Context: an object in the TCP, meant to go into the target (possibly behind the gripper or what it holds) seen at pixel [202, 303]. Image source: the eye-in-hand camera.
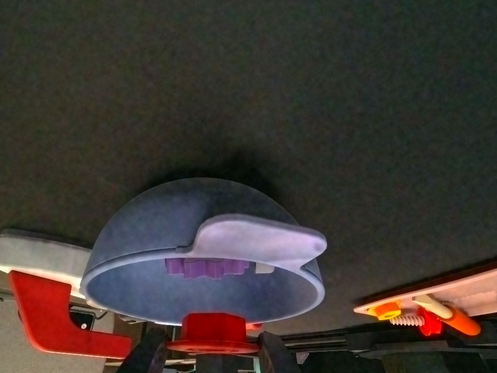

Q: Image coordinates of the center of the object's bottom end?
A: (213, 318)

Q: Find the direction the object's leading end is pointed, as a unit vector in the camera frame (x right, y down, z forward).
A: [0.03, -0.87, 0.49]

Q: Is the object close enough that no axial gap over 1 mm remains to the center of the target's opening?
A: No

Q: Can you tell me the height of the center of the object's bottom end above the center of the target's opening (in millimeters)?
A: 12

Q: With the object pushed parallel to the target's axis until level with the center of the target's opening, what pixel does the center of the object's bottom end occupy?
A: (213, 290)

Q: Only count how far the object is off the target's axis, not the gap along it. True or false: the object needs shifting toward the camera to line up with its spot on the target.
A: False

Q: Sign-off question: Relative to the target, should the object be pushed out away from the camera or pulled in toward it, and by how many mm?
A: Out away from the camera, 22 mm

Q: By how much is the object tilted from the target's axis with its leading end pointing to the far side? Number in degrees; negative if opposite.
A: -1.4

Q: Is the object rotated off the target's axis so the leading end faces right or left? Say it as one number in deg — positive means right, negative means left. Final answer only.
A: 0.2
